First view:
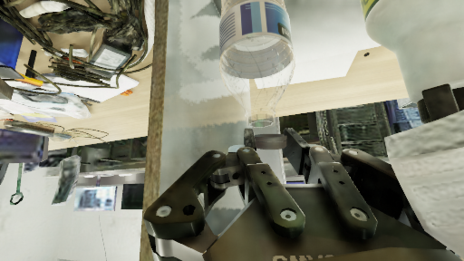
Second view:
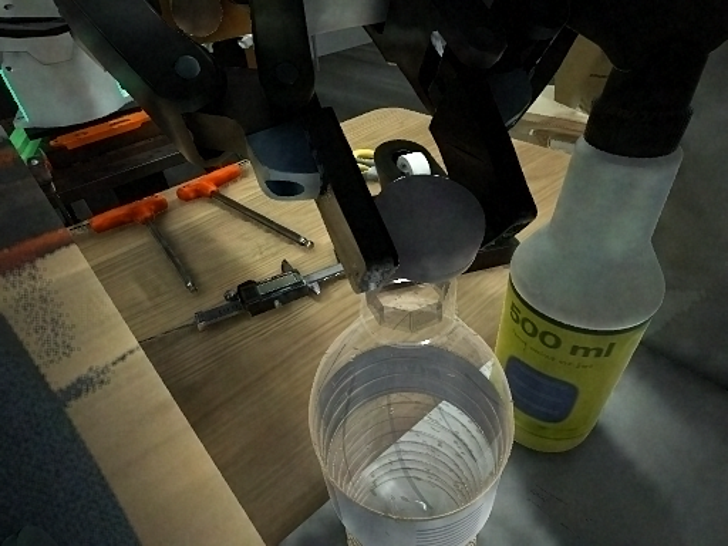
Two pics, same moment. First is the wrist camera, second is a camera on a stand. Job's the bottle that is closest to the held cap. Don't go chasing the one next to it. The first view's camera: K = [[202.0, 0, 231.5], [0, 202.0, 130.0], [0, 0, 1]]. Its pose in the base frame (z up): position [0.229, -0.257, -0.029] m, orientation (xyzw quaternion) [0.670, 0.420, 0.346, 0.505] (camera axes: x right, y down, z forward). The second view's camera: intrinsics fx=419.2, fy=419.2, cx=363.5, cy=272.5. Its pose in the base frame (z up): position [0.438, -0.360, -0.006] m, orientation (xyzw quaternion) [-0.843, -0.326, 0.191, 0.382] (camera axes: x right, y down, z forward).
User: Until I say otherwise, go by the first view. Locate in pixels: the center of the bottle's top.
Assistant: (260, 124)
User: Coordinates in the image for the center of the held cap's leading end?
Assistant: (269, 135)
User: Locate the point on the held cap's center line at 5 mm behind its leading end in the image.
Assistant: (269, 141)
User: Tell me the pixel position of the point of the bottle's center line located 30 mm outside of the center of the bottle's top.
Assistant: (263, 160)
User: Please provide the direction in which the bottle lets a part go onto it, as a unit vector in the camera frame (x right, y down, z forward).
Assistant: [-0.04, -0.97, 0.25]
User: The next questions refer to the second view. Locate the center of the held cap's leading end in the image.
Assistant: (422, 237)
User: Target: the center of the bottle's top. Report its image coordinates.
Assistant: (407, 285)
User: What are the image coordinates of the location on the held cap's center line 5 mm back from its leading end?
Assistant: (426, 224)
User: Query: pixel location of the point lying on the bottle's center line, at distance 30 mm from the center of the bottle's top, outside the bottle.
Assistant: (406, 175)
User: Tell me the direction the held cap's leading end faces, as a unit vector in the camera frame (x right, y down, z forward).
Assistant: [-0.04, 0.53, 0.85]
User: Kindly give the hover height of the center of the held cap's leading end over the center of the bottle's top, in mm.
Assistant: 10.5 mm
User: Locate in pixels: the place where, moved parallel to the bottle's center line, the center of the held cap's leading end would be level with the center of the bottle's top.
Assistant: (422, 271)
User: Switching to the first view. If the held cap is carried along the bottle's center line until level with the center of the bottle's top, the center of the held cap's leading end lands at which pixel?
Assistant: (268, 122)
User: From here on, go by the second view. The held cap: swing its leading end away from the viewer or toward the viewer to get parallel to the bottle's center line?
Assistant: Toward
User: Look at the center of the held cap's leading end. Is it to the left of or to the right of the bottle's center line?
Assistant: Right
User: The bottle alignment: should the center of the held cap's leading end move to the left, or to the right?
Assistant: Left
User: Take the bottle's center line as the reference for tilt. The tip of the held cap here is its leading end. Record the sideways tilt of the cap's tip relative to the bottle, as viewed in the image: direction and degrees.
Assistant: Left, 8.2°
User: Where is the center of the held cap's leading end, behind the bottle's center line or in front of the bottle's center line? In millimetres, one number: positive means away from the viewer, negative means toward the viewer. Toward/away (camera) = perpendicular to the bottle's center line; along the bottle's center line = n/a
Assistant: 5.7
